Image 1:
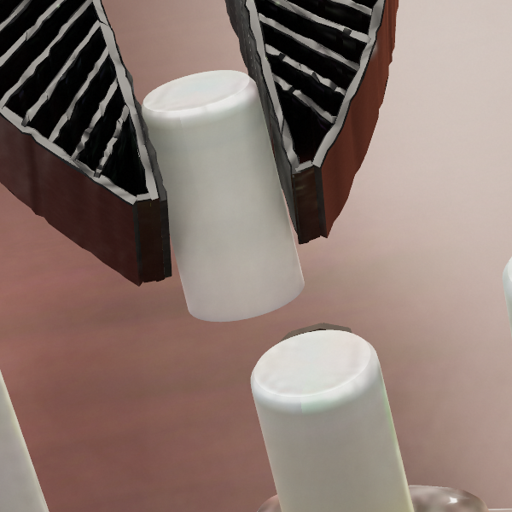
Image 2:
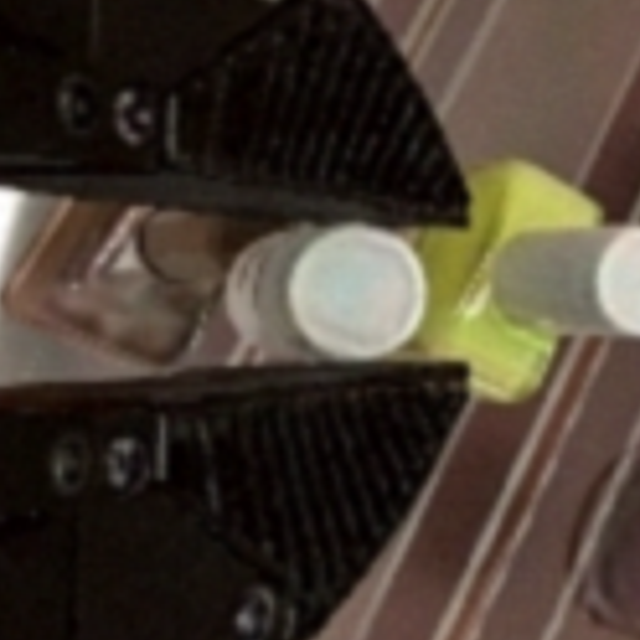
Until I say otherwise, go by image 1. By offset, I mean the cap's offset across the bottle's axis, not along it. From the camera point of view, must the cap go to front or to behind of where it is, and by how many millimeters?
To behind, 1.7 mm
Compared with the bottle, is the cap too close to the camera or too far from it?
Too close
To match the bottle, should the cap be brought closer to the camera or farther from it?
Farther
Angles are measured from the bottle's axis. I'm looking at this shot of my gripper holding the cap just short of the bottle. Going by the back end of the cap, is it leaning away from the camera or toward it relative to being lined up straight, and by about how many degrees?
Away from the camera, 7.9°
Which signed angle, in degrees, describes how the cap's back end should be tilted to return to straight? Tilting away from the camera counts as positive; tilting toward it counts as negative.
-7.9°
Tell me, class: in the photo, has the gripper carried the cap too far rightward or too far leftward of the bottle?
It has carried it too far leftward.
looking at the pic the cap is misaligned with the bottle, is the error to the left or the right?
to the left
